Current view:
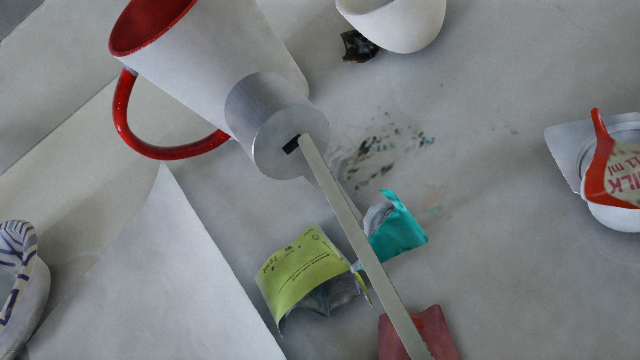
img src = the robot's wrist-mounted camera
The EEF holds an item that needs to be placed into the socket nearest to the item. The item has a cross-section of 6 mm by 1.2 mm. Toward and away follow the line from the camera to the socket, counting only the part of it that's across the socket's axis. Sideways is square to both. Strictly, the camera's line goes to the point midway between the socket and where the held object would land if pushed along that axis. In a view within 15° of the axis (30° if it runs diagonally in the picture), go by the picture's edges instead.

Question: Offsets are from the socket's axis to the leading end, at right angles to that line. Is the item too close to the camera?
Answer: Yes.
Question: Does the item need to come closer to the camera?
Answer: No.
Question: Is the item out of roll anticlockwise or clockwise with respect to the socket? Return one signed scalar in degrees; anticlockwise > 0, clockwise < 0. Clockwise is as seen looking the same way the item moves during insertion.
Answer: 3
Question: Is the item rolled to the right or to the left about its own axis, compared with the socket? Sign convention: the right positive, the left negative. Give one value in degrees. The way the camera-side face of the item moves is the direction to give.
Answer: -3
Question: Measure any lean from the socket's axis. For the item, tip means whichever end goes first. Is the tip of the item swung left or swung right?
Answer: It's swung right.
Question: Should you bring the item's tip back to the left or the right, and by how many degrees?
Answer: The left, 11°
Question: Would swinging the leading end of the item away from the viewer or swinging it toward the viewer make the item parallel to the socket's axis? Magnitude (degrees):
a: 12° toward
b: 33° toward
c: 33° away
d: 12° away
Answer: d
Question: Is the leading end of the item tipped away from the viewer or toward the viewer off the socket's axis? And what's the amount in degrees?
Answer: Toward, 12°
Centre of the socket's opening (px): (293, 144)
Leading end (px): (302, 135)
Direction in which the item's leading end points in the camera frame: [-0.39, -0.74, 0.55]
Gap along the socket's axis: 2.7 mm
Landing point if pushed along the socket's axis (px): (299, 132)
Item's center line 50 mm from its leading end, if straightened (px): (365, 203)
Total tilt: 16°
